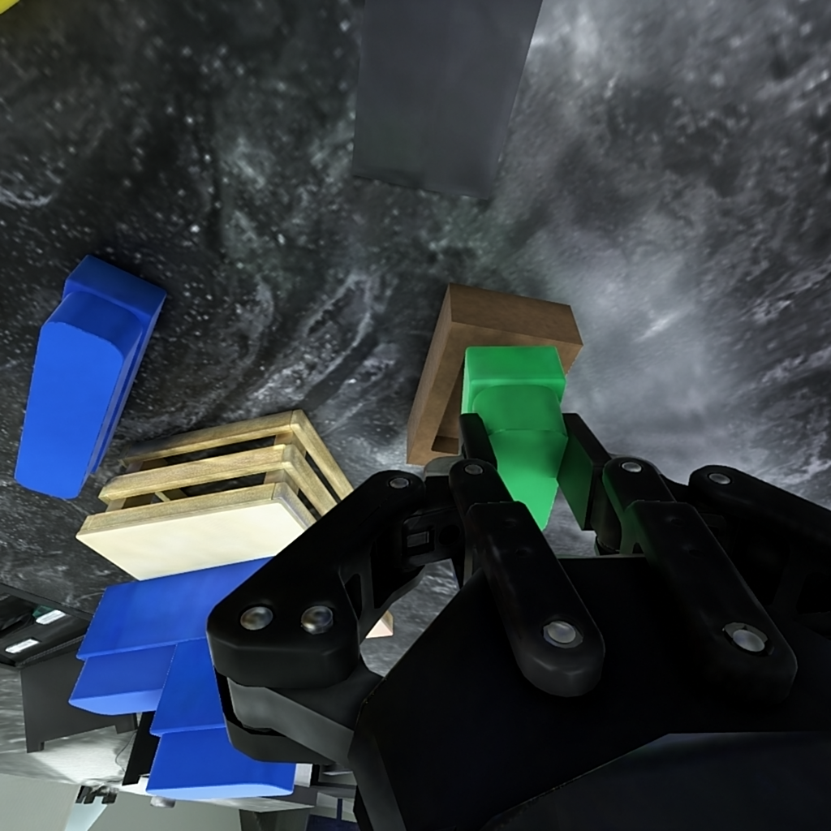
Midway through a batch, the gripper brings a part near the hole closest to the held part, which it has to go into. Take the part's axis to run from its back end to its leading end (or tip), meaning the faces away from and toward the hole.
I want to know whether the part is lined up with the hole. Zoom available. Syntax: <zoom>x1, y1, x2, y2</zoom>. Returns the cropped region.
<zoom>300, 170, 720, 590</zoom>
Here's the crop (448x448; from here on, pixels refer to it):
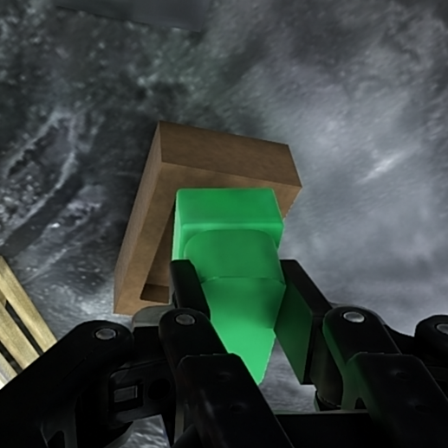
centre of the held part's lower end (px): (215, 257)
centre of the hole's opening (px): (193, 257)
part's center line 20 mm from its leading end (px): (222, 298)
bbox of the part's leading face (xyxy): [168, 187, 274, 312]
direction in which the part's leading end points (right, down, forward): [0.00, -0.71, 0.71]
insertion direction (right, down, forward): [0.01, -0.73, 0.69]
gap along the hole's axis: 20 mm
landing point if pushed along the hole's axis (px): (209, 220)
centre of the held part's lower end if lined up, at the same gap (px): (197, 293)
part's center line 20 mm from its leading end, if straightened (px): (221, 299)

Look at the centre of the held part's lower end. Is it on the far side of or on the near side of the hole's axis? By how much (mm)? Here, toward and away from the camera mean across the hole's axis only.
near side, 20 mm

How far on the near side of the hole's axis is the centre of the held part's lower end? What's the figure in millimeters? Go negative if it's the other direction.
+20

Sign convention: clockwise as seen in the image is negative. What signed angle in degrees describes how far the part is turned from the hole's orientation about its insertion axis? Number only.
13

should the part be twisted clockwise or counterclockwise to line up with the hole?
clockwise

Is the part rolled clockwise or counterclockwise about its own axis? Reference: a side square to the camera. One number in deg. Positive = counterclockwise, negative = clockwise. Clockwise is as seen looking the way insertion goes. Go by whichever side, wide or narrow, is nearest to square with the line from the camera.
-13

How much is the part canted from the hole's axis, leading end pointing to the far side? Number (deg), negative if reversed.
+1
